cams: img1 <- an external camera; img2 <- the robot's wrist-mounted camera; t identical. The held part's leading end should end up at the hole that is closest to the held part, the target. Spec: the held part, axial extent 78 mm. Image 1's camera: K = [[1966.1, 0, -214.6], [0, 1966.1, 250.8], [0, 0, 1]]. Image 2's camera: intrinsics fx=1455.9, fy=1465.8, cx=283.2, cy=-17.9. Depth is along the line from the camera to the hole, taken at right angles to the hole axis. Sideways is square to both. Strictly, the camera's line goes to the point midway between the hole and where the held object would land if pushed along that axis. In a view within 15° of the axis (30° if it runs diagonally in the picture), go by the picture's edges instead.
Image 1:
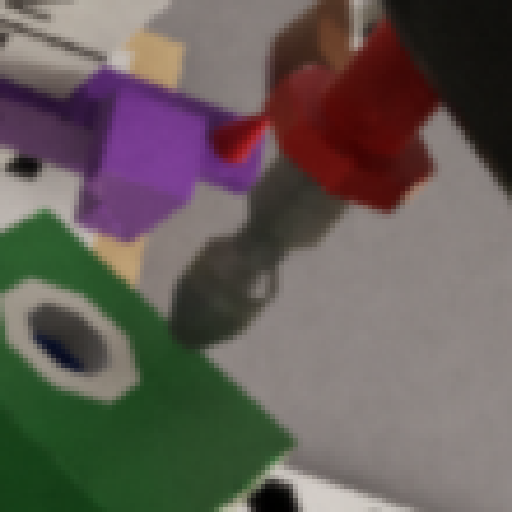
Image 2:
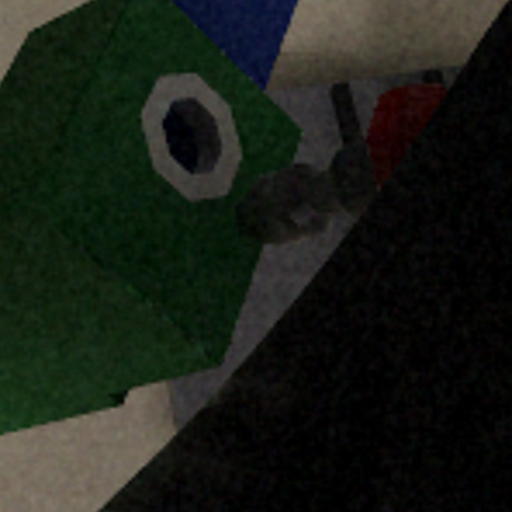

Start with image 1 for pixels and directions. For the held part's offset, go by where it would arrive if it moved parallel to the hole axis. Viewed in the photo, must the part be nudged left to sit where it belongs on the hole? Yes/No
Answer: Yes
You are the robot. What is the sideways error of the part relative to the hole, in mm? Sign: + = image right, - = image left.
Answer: +6.3 mm
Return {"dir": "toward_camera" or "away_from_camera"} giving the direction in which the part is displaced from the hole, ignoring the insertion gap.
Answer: {"dir": "away_from_camera"}
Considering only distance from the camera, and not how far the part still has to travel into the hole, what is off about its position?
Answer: It is too far from the camera
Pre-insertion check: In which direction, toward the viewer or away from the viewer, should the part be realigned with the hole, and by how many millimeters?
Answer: Toward the viewer, 5.3 mm
